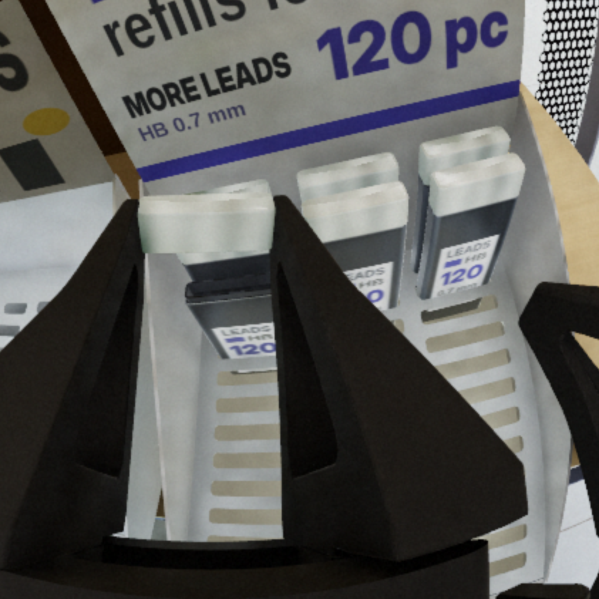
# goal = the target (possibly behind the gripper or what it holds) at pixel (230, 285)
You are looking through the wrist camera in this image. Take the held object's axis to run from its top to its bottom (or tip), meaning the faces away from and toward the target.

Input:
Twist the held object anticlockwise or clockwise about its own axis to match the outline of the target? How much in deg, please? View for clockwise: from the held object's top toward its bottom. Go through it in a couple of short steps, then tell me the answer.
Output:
Across its bottom, its midline runs from (142, 244) to (271, 240)
Matched to the target, that would run from (143, 239) to (272, 244)
So it's rolled about 6° anticlockwise
Final answer: Clockwise, 6°
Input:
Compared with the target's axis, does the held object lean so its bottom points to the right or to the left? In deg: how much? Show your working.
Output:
Bottom at (206, 242)
10 mm back along its center line: (205, 209)
If it were straight, that would be at (194, 215)
The difference has a component of 13.2 px to the right
At about 4.34 px/mm, that's 13.2 / 4.34 = 3.0 mm
Its top leans asin(3.0 / 10) = 17° that way, so its bottom points to the left
Final answer: Left, 17°
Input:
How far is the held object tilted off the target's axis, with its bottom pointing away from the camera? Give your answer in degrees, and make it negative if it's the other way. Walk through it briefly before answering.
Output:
Bottom at (206, 242)
10 mm back along its center line: (205, 209)
If it were straight, that would be at (194, 215)
The difference has a component of 3.0 px further from the camera
At about 2.93 px/mm, that's 3.0 / 2.93 = 1.0 mm
Its top leans asin(1.0 / 10) = 6° that way, so its bottom points nearer to the camera
Final answer: -6
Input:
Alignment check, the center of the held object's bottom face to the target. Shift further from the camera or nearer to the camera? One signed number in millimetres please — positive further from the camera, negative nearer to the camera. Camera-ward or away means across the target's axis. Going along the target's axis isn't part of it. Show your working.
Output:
Bottom at (206, 242), target at (230, 285)
Gap along the axis ≈ 32.6 mm
Pushed straight on, it lands at (237, 309)
Its miss has a component of 24.4 px nearer to the camera
Scale that way ≈ 2.61 px/mm
Offset = 24.4 / 2.61 = 9.3 mm
Final answer: +9.3
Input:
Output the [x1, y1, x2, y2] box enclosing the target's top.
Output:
[184, 271, 277, 298]
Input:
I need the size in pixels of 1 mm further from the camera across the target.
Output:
2.5
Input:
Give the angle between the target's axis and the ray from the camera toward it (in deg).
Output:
37°
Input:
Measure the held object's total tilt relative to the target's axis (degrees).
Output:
19°
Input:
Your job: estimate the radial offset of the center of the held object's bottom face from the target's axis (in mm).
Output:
9.4 mm
